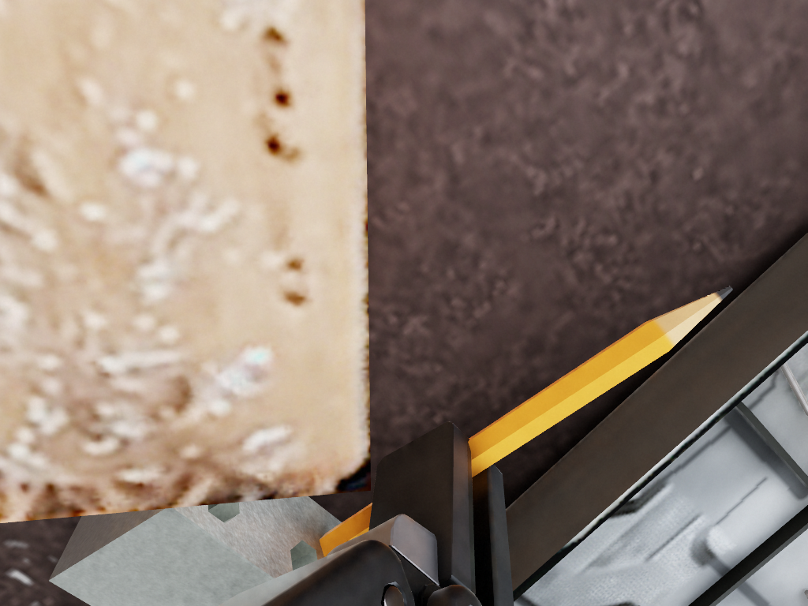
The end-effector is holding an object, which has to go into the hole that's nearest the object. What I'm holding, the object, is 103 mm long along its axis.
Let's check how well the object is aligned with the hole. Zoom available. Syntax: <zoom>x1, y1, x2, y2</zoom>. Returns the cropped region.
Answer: <zoom>270, 500, 370, 600</zoom>
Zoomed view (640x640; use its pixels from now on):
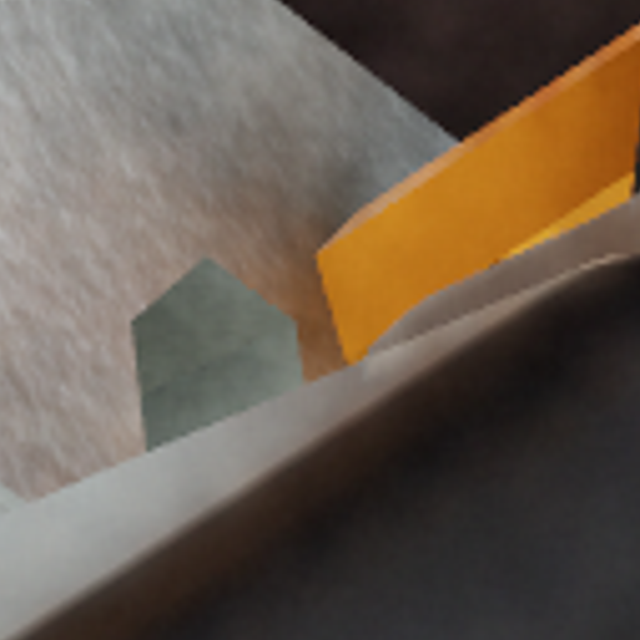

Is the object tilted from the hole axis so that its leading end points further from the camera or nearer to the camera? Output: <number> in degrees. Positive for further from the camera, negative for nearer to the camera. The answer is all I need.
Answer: -12

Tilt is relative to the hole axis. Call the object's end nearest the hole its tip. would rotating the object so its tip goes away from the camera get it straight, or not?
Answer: yes

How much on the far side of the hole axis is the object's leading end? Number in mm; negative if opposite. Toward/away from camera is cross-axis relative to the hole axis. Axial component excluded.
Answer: 7

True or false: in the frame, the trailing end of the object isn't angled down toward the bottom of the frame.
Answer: True

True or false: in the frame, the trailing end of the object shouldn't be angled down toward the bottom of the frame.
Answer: False

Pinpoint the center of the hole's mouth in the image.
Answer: [223, 388]

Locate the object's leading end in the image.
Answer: [387, 313]

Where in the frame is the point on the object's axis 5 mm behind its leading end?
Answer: [491, 245]

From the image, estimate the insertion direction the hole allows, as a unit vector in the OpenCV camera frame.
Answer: [-0.74, 0.50, 0.45]

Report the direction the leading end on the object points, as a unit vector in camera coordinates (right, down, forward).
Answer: [-0.78, 0.58, 0.23]

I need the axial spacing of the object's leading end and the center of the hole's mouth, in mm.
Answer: 2

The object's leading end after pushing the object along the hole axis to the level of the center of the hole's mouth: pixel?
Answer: [346, 333]
